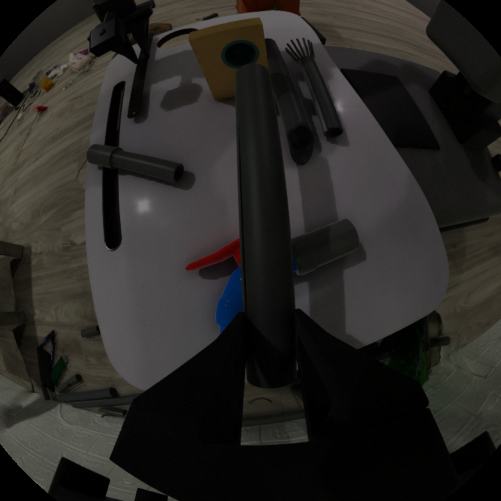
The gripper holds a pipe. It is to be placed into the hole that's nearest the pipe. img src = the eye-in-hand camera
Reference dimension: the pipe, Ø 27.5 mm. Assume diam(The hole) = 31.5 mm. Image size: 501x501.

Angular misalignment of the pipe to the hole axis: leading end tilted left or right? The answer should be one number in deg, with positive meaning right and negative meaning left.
3
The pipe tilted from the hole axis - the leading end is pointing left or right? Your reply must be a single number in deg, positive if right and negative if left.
3
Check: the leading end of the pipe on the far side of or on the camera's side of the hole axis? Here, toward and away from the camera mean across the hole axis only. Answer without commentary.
camera's side
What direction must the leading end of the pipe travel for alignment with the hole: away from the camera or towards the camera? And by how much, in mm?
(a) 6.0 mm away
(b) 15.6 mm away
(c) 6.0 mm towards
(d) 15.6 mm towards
b
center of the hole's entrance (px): (240, 54)
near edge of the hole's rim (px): (237, 43)
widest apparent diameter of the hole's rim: 31 px
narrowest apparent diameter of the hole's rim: 23 px
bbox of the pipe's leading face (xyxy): [235, 63, 269, 88]
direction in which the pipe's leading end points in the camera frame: [-0.05, -0.99, 0.13]
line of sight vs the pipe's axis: 37 deg
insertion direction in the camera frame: [-0.11, -0.98, 0.14]
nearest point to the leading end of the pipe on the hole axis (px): (246, 90)
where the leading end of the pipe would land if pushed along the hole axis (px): (244, 42)
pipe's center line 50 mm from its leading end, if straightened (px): (260, 117)
